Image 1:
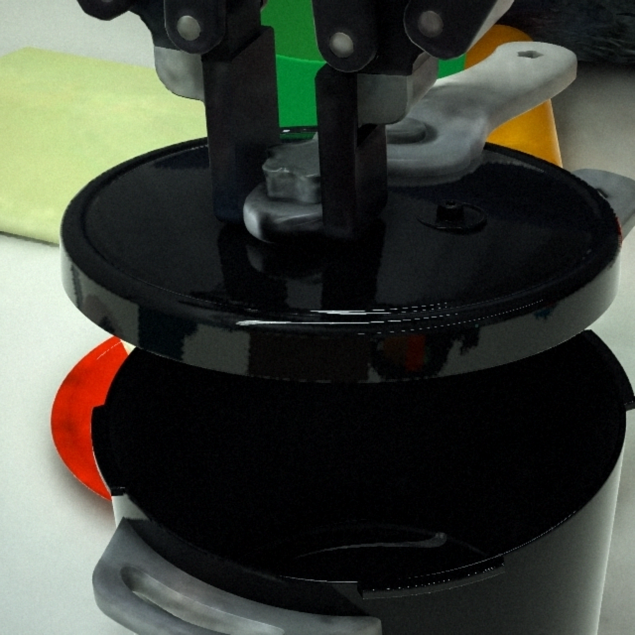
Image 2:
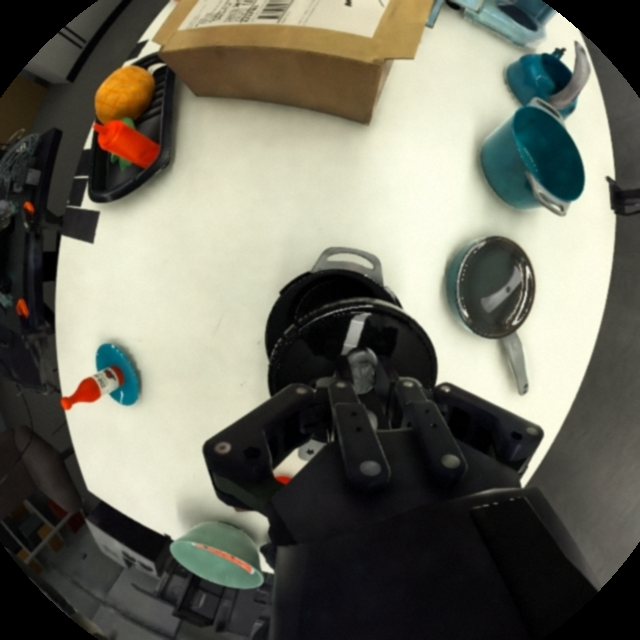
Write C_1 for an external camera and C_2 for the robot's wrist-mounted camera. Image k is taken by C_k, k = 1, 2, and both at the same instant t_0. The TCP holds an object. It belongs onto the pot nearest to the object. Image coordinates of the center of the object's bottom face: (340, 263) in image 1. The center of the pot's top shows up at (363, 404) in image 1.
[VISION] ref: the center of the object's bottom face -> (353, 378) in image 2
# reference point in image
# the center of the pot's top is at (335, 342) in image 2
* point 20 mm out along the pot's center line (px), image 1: (362, 329)
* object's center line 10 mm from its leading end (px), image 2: (354, 386)
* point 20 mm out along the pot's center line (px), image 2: (335, 349)
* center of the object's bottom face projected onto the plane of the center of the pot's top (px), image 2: (351, 368)
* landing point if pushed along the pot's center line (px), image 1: (341, 338)

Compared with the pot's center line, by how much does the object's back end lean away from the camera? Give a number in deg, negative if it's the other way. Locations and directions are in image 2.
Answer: 10

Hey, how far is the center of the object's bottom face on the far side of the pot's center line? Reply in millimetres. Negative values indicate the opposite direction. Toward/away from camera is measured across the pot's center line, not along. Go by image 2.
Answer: 23.6

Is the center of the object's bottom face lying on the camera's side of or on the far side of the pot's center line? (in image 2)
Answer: far side

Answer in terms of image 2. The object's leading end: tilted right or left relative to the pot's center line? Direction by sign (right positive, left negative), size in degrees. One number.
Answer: 0

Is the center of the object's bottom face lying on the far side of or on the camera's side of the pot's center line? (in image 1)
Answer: far side

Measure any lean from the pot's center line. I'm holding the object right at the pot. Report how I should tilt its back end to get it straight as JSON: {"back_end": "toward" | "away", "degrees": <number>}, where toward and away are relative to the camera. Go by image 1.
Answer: {"back_end": "toward", "degrees": 10}

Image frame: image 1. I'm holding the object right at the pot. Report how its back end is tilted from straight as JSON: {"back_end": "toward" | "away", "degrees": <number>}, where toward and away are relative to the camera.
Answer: {"back_end": "away", "degrees": 10}
